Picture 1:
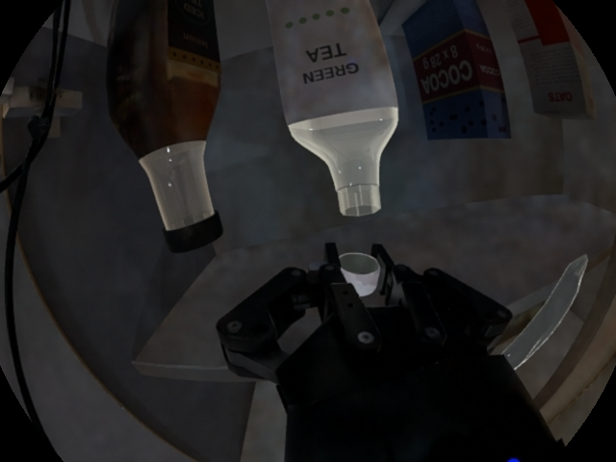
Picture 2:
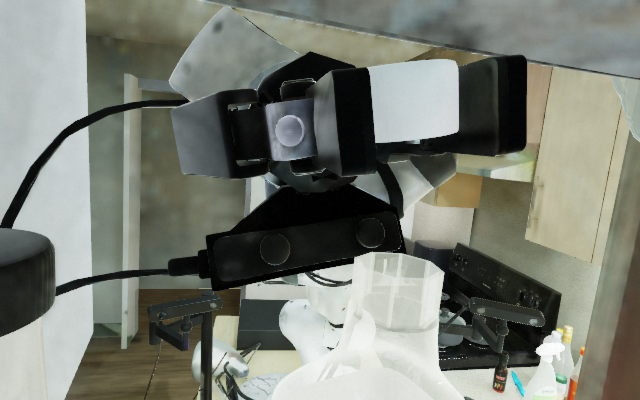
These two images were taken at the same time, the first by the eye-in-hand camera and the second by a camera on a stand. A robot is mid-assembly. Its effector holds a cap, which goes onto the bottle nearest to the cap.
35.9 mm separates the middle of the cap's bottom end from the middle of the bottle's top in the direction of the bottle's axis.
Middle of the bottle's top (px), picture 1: (360, 209)
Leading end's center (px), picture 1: (358, 263)
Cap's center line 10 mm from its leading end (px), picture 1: (356, 275)
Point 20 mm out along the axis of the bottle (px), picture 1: (363, 240)
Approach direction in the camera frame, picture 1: [-0.17, -0.93, -0.32]
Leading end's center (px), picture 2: (397, 135)
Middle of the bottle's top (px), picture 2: (398, 264)
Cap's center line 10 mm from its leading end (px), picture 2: (395, 96)
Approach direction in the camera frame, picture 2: [-0.08, 0.98, 0.15]
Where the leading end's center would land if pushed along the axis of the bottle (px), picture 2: (383, 265)
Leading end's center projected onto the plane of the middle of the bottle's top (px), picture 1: (352, 210)
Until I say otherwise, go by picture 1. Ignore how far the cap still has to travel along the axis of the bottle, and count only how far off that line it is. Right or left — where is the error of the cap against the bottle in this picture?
Left
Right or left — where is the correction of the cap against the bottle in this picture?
Right
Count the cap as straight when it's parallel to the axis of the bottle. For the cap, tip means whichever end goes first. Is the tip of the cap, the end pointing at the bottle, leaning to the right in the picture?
Yes
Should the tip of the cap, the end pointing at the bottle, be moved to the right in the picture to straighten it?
No
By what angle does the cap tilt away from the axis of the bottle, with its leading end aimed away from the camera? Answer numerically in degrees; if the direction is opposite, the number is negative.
-1
